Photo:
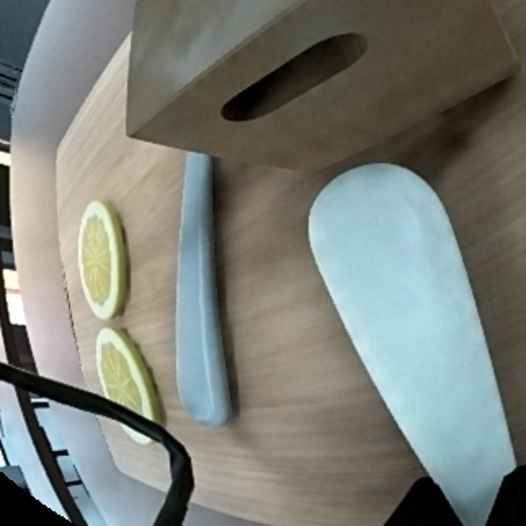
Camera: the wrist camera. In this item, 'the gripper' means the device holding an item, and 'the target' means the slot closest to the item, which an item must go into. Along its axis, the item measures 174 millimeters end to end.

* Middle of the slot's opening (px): (288, 83)
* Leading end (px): (350, 170)
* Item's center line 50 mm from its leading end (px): (452, 427)
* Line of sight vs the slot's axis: 60 degrees
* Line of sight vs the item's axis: 81 degrees
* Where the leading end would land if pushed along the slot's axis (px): (336, 121)
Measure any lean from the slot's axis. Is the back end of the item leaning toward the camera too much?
No
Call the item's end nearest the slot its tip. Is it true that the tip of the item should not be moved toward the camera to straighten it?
Yes
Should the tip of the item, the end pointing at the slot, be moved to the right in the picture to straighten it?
Yes
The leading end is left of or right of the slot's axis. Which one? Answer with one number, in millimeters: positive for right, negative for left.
5.7
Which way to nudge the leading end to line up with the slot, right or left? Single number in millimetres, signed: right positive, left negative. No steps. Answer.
-5.7
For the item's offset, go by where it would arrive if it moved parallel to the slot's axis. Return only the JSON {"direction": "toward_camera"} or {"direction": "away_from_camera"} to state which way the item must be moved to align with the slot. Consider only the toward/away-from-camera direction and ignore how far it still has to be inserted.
{"direction": "toward_camera"}
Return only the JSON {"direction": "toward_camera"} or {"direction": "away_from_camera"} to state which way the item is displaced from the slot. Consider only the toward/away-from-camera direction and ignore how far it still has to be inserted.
{"direction": "away_from_camera"}
